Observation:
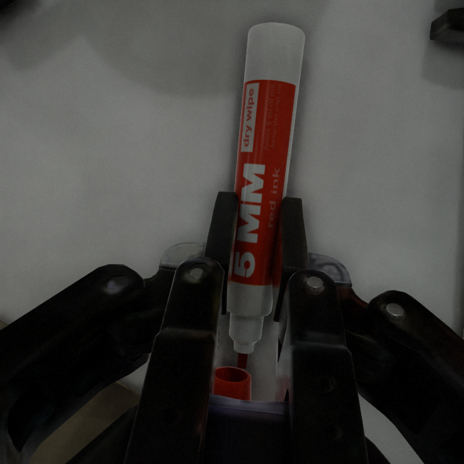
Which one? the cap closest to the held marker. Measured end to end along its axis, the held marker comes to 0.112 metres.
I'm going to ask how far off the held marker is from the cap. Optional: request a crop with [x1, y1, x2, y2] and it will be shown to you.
[150, 280, 300, 430]
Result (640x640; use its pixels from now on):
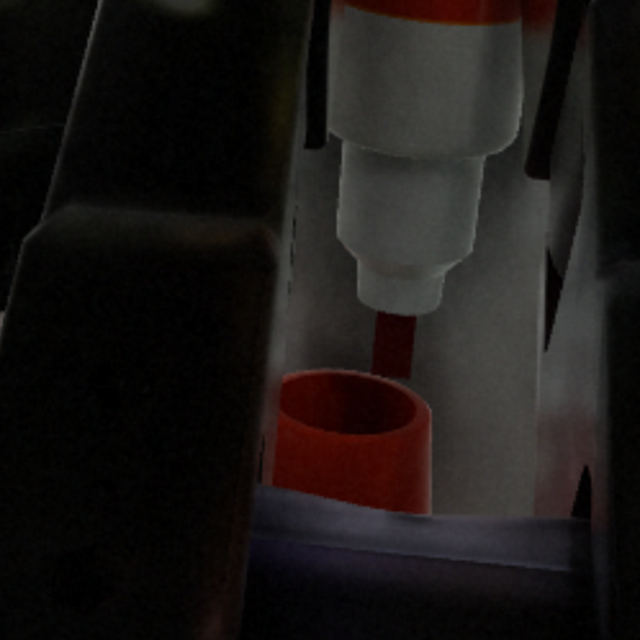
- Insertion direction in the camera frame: [-0.10, 0.99, 0.08]
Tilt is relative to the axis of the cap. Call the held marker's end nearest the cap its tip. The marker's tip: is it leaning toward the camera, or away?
away
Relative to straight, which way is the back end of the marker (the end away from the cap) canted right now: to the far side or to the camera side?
Camera side
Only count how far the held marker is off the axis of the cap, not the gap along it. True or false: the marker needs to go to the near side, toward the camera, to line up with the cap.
False
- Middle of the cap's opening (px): (345, 403)
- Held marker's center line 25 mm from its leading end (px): (422, 71)
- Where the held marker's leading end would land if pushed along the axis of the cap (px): (384, 433)
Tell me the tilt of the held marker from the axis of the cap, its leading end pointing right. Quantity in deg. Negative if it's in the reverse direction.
0.0
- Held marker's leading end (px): (390, 369)
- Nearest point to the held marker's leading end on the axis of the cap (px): (351, 341)
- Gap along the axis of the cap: 0.0054 m
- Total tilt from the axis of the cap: 1.7 degrees
